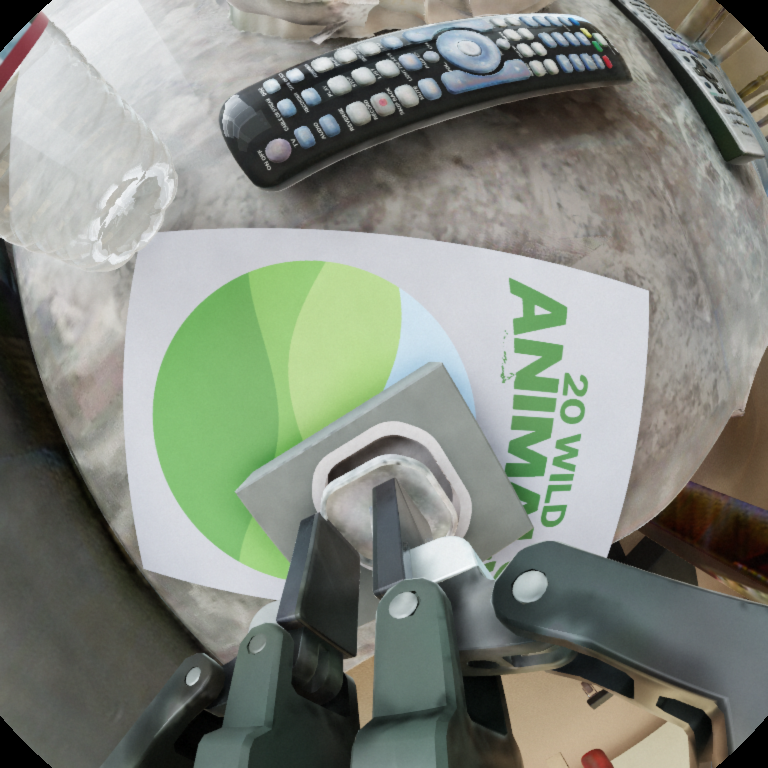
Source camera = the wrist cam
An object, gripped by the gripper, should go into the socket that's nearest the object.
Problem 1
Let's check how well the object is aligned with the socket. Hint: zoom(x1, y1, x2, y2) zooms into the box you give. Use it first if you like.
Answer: zoom(230, 370, 520, 660)
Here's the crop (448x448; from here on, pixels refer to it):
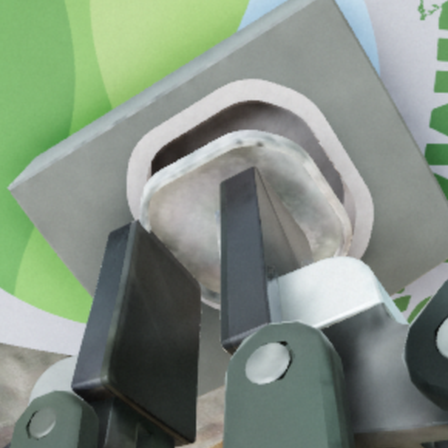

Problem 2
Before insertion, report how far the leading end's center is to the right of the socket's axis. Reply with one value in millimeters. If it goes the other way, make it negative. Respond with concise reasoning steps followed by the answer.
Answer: Leading end at [247, 223], socket at [253, 208]
Gap along the axis ≈ 7.3 mm
Pushed straight in, it lands at [244, 208]
Its miss has a component of 8.5 px left
Scale that way ≈ 4.97 px/mm
Offset = 8.5 / 4.97 = 1.7 mm
Answer: -1.7

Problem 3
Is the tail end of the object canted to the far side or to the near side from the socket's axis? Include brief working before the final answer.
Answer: If it were straight, the object would be seen about 26° from end-on
It's seen about 41° from end-on
Its tail end leans 41 - 26 = 15° to the far side, so its leading end points to the near side
Answer: far side

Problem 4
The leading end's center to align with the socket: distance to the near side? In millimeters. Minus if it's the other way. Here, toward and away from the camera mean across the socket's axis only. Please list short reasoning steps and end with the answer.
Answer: Leading end at [247, 223], socket at [253, 208]
Gap along the axis ≈ 7.3 mm
Pushed straight in, it lands at [244, 208]
Its miss has a component of 2.4 px to the near side
Scale that way ≈ 4.44 px/mm
Offset = 2.4 / 4.44 = 0.5 mm
Answer: -0.5

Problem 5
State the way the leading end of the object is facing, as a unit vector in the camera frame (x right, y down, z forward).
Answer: [-0.09, -0.32, 0.94]

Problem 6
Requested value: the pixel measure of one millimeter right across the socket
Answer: 5.0

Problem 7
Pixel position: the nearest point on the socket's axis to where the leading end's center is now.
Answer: [257, 224]
